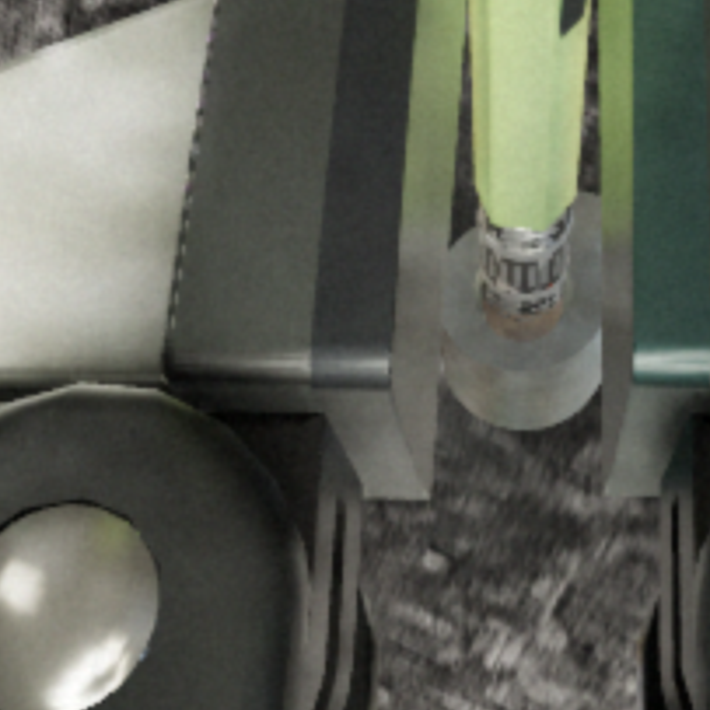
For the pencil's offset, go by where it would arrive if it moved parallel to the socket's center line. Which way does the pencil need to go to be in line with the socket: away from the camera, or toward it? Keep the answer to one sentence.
It needs to go away from the camera.
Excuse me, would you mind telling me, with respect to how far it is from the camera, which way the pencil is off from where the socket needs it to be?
Too near the camera
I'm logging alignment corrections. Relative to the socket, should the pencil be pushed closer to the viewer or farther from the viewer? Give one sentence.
It should be pushed farther from the viewer.
